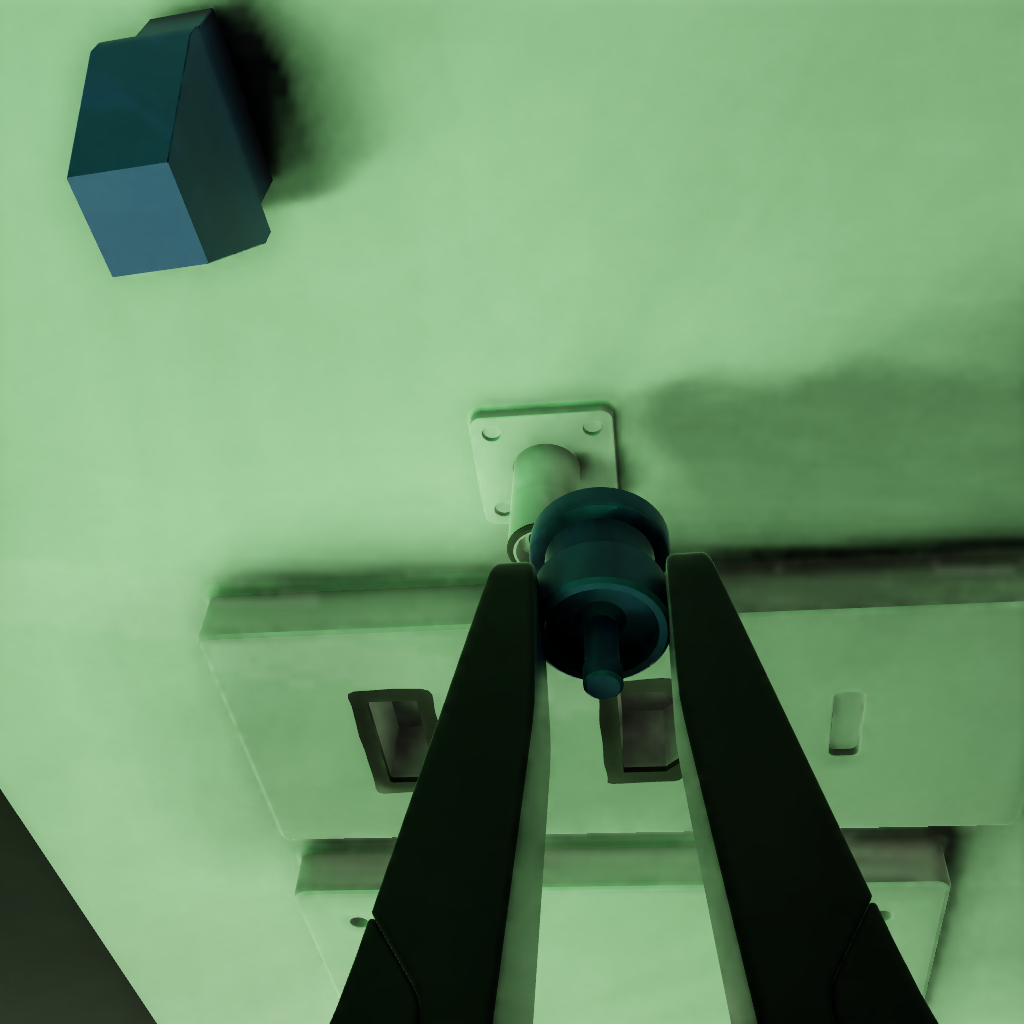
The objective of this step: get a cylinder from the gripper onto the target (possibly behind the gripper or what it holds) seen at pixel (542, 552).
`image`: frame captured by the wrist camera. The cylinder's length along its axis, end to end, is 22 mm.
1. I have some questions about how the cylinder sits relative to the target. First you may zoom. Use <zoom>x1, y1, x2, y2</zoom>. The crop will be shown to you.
<zoom>410, 340, 900, 830</zoom>
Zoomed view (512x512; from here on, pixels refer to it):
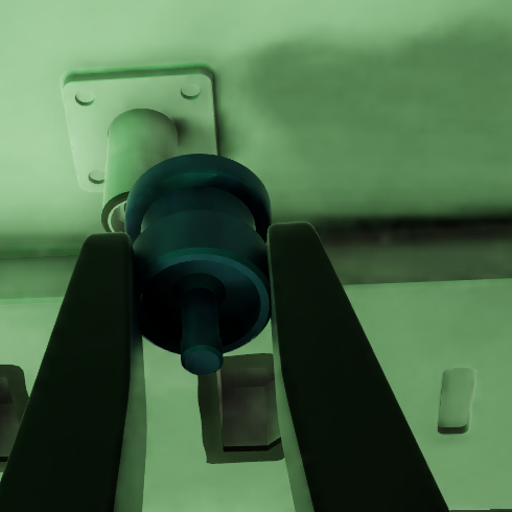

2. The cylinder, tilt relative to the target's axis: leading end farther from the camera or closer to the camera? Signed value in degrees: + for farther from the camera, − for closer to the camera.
6

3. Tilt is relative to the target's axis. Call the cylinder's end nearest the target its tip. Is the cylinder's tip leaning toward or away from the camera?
It's leaning away from the camera.

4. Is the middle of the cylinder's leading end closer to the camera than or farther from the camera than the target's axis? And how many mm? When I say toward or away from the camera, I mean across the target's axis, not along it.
8.9 mm closer

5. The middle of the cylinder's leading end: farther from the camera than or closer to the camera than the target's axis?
closer

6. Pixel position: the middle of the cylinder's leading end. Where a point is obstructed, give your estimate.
x=197, y=208

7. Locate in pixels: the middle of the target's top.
x=138, y=222

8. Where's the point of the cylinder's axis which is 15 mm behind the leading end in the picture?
x=200, y=307

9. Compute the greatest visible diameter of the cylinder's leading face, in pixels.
145

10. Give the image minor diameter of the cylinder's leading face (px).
113

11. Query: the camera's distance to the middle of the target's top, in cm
13.9 cm

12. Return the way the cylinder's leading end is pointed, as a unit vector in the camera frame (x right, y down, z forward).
[0.05, -0.59, 0.81]

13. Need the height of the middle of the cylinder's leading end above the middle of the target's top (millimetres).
7.2

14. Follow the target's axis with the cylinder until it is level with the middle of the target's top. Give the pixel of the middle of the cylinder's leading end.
x=197, y=162

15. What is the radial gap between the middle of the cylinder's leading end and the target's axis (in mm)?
10.9
